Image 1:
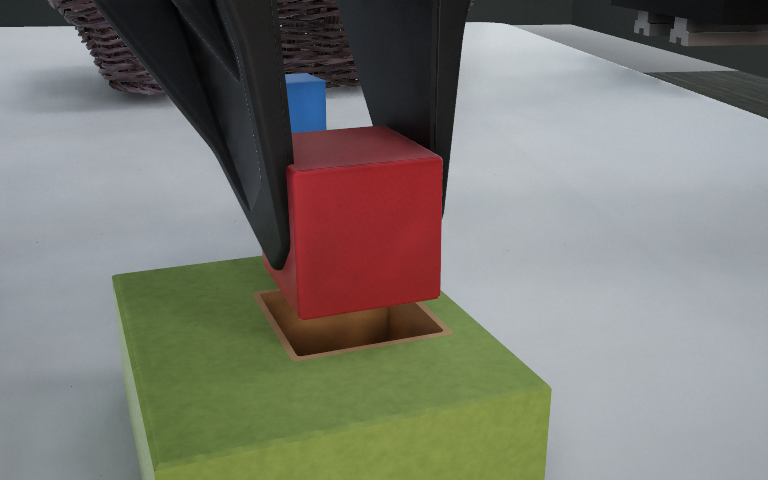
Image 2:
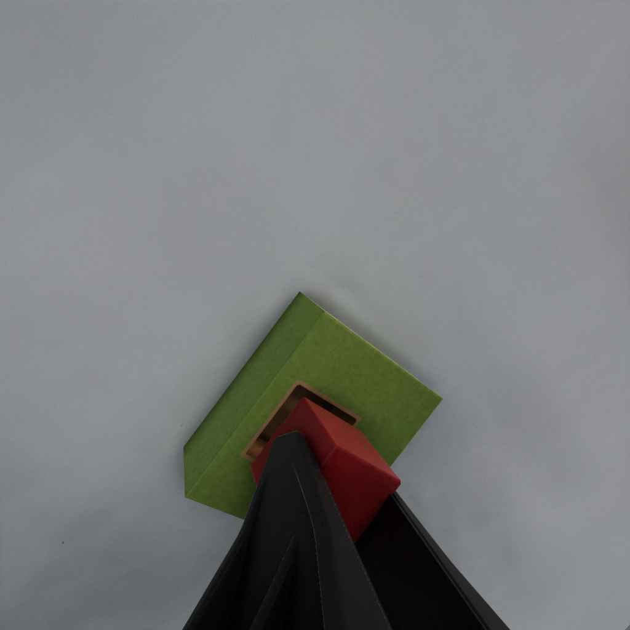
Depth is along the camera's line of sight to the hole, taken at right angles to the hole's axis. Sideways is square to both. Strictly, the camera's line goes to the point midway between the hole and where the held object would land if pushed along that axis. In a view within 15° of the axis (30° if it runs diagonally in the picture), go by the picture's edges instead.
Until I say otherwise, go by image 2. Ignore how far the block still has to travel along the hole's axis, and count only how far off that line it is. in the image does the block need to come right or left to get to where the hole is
right
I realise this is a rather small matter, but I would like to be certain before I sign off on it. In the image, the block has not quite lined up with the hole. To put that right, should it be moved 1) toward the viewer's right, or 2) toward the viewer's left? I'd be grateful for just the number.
1
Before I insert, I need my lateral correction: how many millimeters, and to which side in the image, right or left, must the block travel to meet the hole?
1 mm, right
